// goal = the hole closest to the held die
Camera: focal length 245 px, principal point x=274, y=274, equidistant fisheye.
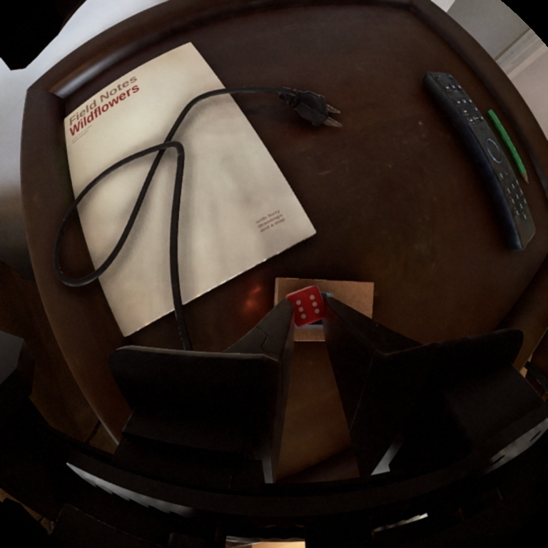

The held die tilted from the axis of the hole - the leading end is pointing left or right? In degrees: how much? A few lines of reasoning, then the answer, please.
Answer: Leading end at x=303, y=304
10 mm back along its center line: x=306, y=306
If it were straight, that would be at x=307, y=306
The difference has a component of 1.1 px left
At about 2.31 px/mm, that's 1.1 / 2.31 = 0.5 mm
Its back end leans asin(0.5 / 10) = 3° that way, so its leading end points right
So: right, 3 degrees
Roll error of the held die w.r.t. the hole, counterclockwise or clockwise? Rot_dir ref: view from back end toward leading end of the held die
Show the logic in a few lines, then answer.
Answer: Across its leading end, its midline runs from x=289, y=309 to x=317, y=299
Matched to the hole, that would run from x=288, y=303 to x=318, y=305
So it's rolled about 23° counterclockwise
So: counterclockwise
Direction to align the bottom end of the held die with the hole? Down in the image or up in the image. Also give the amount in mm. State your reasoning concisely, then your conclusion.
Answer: Leading end at x=303, y=304, hole at x=314, y=310
Gap along the axis ≈ 1.3 mm
Pushed straight in, it lands at x=303, y=304
Its miss has a component of 6.5 px up in the image
Scale that way ≈ 2.11 px/mm
Offset = 6.5 / 2.11 = 3.1 mm
So: down, 3.1 mm
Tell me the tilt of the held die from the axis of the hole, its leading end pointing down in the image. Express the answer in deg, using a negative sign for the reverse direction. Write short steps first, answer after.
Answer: Leading end at x=303, y=304
10 mm back along its center line: x=306, y=306
If it were straight, that would be at x=307, y=306
The difference has a component of 0.5 px up in the image
At about 2.34 px/mm, that's 0.5 / 2.34 = 0.2 mm
Its back end leans asin(0.2 / 10) = 1° that way, so its leading end points down in the image
So: +1
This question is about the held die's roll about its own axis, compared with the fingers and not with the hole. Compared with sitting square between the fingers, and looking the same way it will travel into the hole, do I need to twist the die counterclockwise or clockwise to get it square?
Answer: clockwise
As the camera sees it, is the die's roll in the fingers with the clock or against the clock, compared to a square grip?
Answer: against the clock
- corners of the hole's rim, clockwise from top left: x=298, y=292, x=332, y=293, x=330, y=328, x=296, y=327
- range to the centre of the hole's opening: 11.7 cm
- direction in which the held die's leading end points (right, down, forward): [-0.01, 0.05, 1.00]
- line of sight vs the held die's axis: 8 degrees
